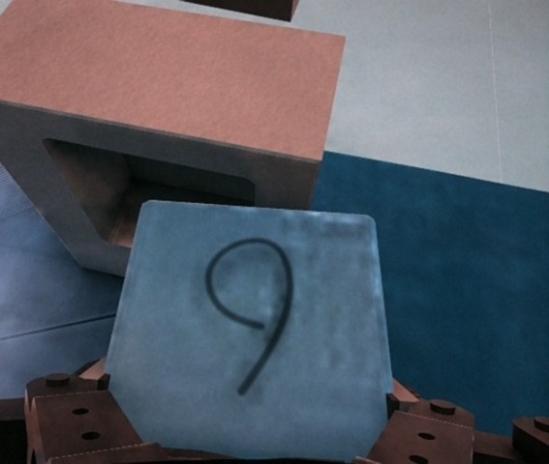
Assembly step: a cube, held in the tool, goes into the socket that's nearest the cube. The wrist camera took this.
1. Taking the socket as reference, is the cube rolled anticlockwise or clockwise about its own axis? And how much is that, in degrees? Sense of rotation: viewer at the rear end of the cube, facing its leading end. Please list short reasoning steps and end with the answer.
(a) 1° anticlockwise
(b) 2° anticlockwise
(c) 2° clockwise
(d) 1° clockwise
Across its leading end, its midline runs from [159, 249] to [347, 261]
Matched to the socket, that would run from [159, 250] to [348, 260]
So it's rolled about 2° clockwise
Final answer: c
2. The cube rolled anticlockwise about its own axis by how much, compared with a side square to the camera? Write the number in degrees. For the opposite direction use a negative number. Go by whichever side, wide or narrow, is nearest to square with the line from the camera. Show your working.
Across its leading end, its midline runs from [159, 249] to [347, 261]
Square to the camera, that would run from [159, 250] to [348, 260]
So it's rolled about 2° clockwise
Final answer: -2
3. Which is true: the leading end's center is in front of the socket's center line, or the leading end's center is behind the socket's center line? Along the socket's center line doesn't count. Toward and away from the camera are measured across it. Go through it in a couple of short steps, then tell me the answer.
Leading end at [253, 255], socket at [162, 216]
Gap along the axis ≈ 9.4 mm
Pushed straight in, it lands at [258, 233]
Its miss has a component of 13.5 px toward the viewer
Scale that way ≈ 1.2 px/mm
Offset = 13.5 / 1.2 = 11.2 mm
Final answer: in front
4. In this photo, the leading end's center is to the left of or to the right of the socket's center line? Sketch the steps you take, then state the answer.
Leading end at [253, 255], socket at [162, 216]
Gap along the axis ≈ 9.4 mm
Pushed straight in, it lands at [258, 233]
Its miss has a component of 96.9 px to the right
Scale that way ≈ 2.61 px/mm
Offset = 96.9 / 2.61 = 37.1 mm
Final answer: right
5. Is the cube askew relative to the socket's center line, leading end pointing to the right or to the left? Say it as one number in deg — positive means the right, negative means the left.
-10
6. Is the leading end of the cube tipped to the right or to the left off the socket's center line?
left
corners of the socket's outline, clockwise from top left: [38, 135], [255, 179], [251, 274], [102, 241]
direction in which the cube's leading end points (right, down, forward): [0.06, -0.88, 0.47]
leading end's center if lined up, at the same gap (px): [154, 237]
